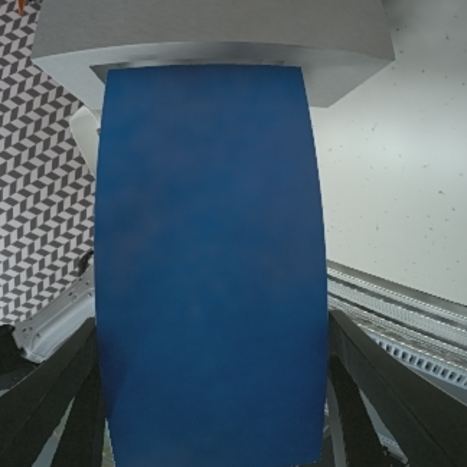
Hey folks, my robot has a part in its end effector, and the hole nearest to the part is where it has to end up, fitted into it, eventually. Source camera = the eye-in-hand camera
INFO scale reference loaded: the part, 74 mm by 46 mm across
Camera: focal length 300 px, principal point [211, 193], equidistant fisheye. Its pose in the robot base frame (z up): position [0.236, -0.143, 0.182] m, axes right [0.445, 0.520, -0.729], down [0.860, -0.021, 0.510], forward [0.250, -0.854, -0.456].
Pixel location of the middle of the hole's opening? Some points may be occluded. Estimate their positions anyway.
[187, 81]
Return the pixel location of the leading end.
[204, 94]
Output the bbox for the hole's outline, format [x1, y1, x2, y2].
[88, 60, 284, 102]
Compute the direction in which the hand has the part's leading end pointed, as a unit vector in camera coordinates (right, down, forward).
[-0.03, -0.98, 0.21]
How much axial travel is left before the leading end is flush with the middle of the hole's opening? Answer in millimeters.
7 mm
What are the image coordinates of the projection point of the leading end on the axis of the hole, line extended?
[187, 95]
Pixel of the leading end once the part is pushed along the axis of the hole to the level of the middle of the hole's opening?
[204, 80]
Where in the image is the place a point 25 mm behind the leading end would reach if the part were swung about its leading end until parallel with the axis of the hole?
[205, 150]
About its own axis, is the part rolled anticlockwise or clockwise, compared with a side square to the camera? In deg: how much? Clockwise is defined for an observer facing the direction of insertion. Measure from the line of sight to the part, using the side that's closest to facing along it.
Clockwise, 1°
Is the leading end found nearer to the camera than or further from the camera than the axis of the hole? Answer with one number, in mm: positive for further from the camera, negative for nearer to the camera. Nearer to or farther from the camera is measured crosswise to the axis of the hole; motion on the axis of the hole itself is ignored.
-1
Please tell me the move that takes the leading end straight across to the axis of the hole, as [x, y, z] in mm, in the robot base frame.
[-3.0, -4.4, 5.1]
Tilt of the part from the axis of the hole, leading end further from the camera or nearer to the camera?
Further
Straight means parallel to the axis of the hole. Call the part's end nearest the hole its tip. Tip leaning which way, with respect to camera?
Away from the camera.
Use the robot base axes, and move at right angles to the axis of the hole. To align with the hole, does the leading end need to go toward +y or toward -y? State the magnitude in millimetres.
-y, 4 mm
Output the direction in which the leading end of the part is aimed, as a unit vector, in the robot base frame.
[-0.80, -0.18, -0.57]
